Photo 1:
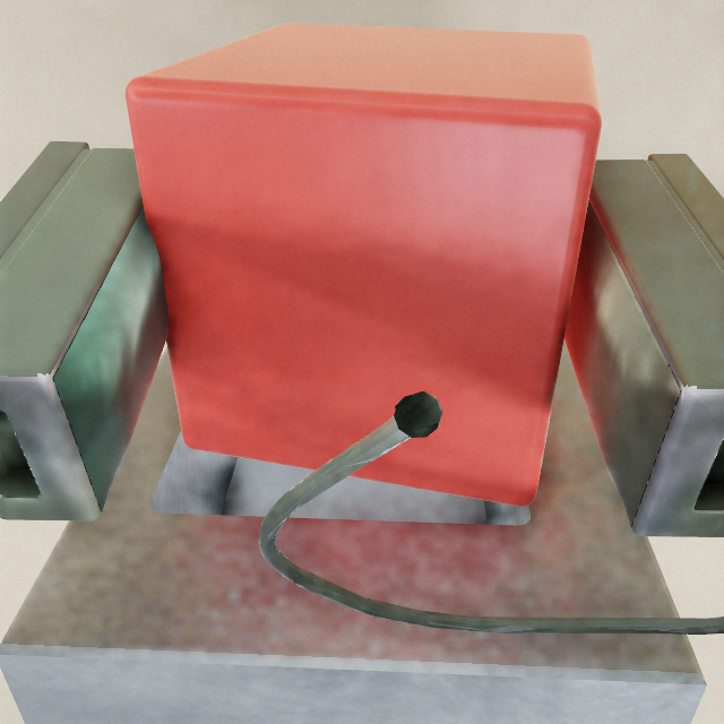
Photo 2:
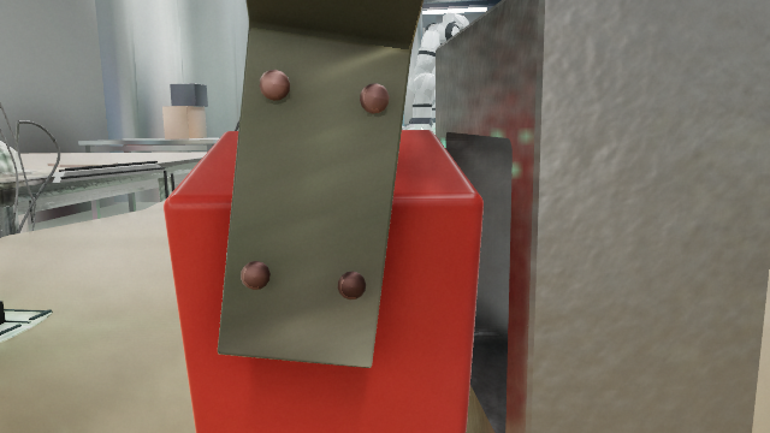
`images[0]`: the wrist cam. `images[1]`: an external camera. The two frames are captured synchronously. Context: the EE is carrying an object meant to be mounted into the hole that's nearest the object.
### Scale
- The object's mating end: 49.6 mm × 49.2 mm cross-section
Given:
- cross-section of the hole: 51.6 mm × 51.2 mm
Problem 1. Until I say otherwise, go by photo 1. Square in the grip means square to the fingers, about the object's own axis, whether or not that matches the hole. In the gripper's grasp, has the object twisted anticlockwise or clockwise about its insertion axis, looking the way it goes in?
Clockwise

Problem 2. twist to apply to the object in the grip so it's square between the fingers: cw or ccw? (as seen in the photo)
ccw

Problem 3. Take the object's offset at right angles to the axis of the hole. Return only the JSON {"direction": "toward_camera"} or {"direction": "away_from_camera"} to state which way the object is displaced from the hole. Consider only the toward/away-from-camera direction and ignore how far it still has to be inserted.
{"direction": "away_from_camera"}

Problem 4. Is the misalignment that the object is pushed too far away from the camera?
Yes

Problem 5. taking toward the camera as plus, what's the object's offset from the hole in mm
-2.1 mm

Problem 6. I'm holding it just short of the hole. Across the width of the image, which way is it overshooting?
To the right.

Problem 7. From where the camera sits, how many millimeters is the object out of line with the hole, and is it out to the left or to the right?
6.1 mm, to the right

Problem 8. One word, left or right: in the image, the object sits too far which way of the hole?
right

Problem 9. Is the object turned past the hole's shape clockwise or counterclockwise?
clockwise
